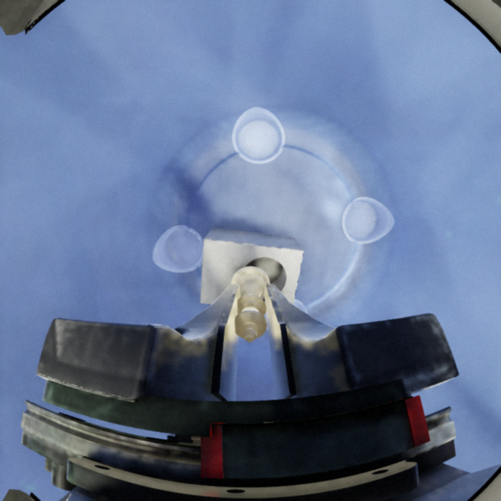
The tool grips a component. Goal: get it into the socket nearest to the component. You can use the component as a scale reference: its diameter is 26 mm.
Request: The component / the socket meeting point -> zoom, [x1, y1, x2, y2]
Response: [180, 230, 310, 360]
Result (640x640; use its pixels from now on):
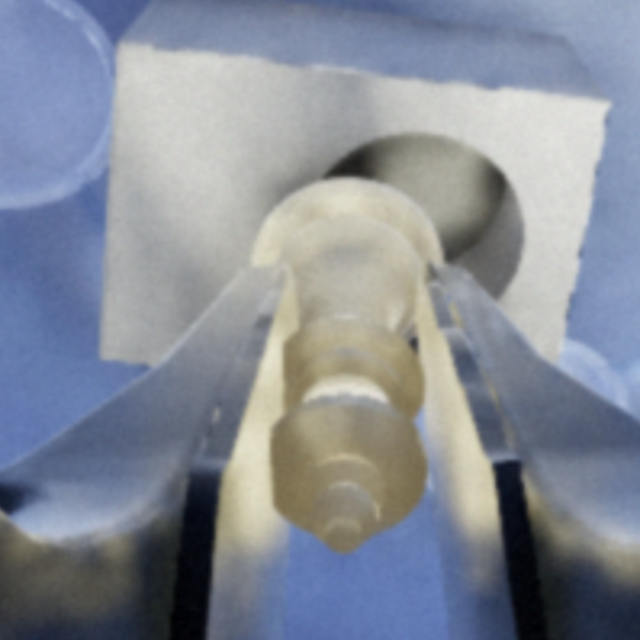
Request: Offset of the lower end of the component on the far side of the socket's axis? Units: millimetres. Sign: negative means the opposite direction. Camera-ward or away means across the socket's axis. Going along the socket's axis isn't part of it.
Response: 2
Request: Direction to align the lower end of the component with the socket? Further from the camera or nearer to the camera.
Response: nearer
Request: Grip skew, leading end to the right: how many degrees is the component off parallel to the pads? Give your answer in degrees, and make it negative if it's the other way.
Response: 0
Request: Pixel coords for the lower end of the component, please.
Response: [347, 265]
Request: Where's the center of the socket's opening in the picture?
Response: [413, 238]
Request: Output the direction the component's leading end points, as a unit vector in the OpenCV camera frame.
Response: [0.01, -0.29, 0.96]
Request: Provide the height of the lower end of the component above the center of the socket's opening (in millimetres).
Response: 4 mm
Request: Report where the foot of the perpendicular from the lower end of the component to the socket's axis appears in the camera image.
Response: [415, 249]
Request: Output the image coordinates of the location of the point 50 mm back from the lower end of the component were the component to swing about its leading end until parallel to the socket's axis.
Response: [342, 467]
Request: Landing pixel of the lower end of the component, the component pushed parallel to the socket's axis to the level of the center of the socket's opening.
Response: [348, 254]
